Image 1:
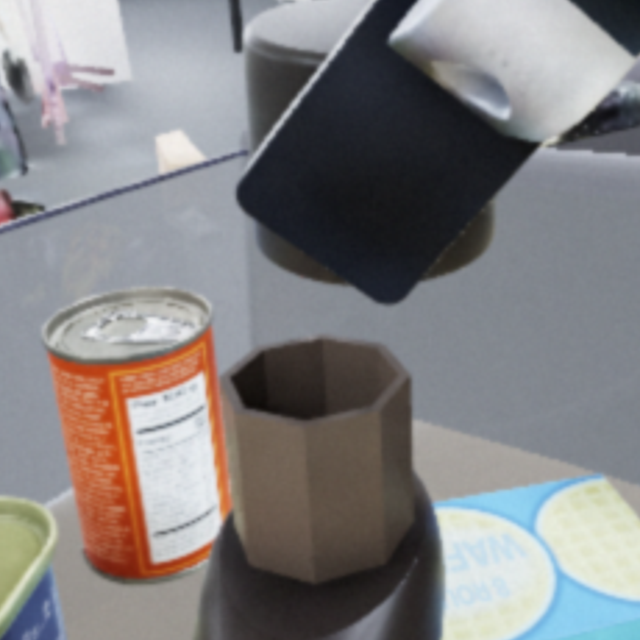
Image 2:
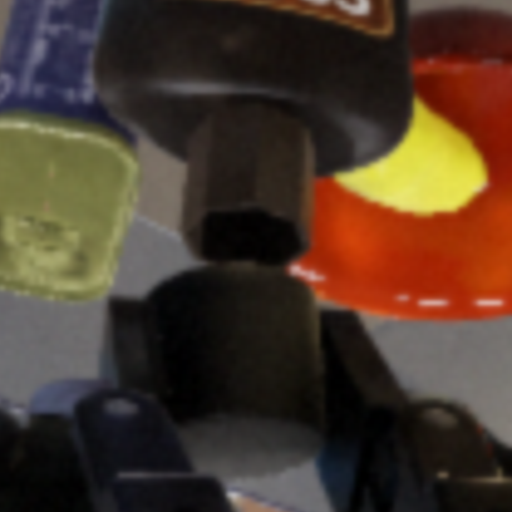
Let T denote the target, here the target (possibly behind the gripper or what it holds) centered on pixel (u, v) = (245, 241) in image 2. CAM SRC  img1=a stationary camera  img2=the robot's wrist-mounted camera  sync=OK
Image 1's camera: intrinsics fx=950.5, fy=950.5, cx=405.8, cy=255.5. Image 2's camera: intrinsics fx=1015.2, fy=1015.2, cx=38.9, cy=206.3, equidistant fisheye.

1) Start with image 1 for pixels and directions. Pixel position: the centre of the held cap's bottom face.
(374, 229)
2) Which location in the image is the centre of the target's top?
(313, 375)
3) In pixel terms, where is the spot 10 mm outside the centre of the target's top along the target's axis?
(308, 306)
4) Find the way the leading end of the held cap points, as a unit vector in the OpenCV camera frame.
[0.01, 0.88, 0.47]
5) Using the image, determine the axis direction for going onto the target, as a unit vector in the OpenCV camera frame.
[0.03, 0.93, 0.37]
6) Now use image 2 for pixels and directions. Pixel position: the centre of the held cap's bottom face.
(228, 307)
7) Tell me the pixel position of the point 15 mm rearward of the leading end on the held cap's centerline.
(231, 388)
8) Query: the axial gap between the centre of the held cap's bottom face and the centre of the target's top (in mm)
19.3
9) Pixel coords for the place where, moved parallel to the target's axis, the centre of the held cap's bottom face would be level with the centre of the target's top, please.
(236, 213)
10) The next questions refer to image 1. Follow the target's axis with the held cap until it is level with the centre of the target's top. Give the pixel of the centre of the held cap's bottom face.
(380, 363)
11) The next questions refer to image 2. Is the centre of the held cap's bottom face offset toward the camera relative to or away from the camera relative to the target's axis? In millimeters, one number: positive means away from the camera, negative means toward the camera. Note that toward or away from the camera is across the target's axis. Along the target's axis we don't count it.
-9.0
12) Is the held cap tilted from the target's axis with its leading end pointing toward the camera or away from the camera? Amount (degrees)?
0°
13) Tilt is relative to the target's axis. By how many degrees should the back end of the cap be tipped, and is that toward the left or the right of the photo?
7°, toward the left.
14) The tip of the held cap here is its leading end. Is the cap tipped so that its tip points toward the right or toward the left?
Its tip points toward the left.
